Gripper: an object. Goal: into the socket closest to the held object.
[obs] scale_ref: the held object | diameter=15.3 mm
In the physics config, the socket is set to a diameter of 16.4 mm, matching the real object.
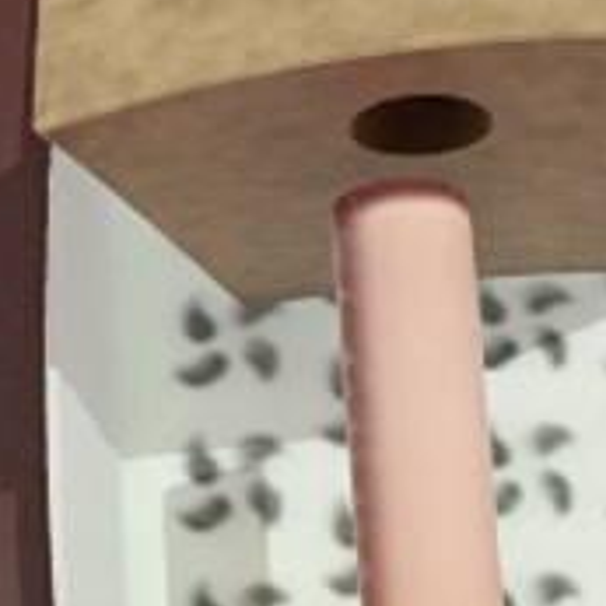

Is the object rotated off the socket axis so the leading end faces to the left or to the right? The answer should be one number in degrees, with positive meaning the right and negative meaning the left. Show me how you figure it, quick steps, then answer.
Leading end at (399, 208)
30 mm back along its center line: (417, 436)
If it were straight, that would be at (413, 440)
The difference has a component of 4.7 px to the right
At about 9.2 px/mm, that's 4.7 / 9.2 = 0.5 mm
Its rear end leans asin(0.5 / 30) = 1° that way, so its leading end points to the left
Final answer: -1
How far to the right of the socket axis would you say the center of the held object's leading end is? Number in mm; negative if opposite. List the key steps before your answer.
Leading end at (399, 208), socket at (420, 126)
Gap along the axis ≈ 11.6 mm
Pushed straight in, it lands at (395, 129)
Its miss has a component of 25.9 px to the left
Scale that way ≈ 8.84 px/mm
Offset = 25.9 / 8.84 = 2.9 mm
Final answer: -2.9
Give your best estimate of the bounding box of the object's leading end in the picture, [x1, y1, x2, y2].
[331, 177, 468, 237]
